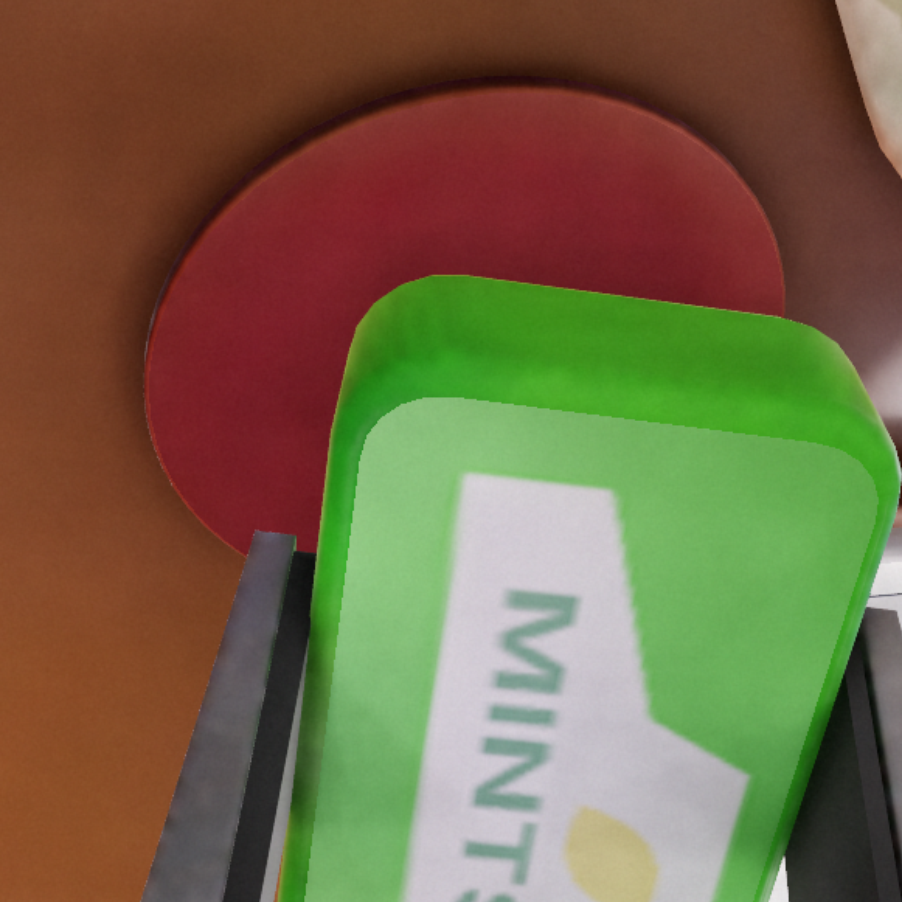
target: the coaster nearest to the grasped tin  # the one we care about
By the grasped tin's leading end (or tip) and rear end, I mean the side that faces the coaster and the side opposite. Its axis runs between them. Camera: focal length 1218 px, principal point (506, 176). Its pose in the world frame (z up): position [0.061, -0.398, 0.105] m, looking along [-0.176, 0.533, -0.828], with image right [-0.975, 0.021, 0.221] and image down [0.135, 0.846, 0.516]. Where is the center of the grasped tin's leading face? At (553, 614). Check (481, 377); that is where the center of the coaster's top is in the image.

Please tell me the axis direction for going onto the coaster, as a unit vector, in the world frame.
[0.00, 0.00, -1.00]
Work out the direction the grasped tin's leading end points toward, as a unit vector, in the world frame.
[-0.21, 0.18, -0.96]
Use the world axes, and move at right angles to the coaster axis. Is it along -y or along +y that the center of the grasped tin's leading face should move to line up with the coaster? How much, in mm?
-y, 0.1 mm
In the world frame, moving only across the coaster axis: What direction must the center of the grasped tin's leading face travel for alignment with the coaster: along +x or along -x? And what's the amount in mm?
-x, 0.3 mm
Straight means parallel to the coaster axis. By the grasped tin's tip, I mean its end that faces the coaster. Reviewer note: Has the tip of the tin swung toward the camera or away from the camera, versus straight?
The tip has swung 12° away from the camera.
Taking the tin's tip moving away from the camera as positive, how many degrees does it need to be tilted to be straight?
-12°
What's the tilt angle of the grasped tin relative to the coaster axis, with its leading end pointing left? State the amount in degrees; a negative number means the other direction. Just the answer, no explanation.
-10
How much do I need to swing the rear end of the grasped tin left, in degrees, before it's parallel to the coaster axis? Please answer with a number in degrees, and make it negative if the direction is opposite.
-10
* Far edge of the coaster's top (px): (545, 580)
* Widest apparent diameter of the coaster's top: 655 px
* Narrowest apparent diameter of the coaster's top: 489 px
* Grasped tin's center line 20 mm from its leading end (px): (560, 757)
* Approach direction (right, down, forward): [-0.22, -0.52, 0.83]
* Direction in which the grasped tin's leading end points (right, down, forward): [0.00, -0.38, 0.93]
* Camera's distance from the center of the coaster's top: 17.5 cm
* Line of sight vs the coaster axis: 43 deg
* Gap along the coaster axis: 41.2 mm
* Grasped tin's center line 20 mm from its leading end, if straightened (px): (603, 775)
